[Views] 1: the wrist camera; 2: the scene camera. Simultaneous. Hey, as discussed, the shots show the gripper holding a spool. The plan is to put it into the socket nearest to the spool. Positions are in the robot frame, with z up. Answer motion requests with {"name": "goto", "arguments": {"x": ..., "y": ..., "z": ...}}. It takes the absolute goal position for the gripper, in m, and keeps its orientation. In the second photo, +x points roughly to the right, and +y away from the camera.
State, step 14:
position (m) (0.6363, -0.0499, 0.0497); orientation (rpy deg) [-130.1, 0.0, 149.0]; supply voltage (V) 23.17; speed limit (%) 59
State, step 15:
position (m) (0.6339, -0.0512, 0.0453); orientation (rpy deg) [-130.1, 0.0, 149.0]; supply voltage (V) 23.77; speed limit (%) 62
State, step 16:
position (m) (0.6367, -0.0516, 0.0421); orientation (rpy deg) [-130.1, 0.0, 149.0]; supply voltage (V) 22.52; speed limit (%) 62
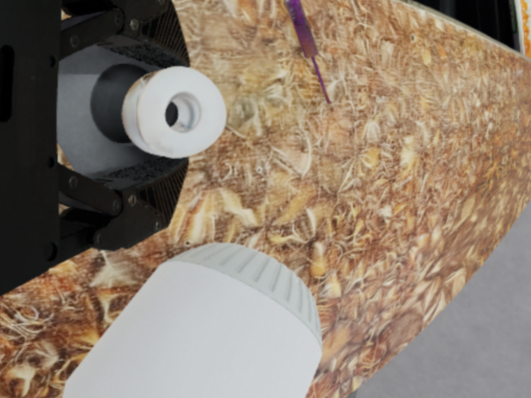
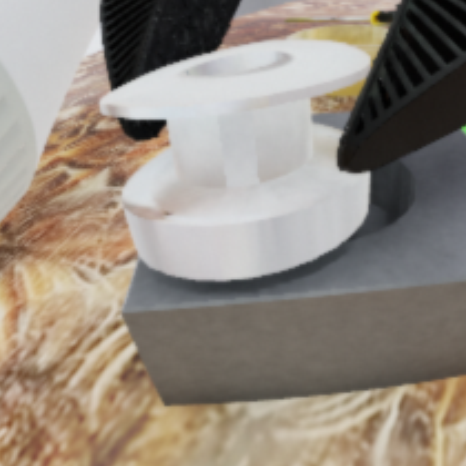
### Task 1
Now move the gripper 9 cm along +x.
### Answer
{"name": "goto", "arguments": {"x": 0.7267, "y": -0.0516, "z": 0.0421}}

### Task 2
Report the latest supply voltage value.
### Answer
22.52 V

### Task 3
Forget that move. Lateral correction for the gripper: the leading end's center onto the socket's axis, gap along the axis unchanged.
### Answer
{"name": "goto", "arguments": {"x": 0.6514, "y": -0.0387, "z": 0.0421}}
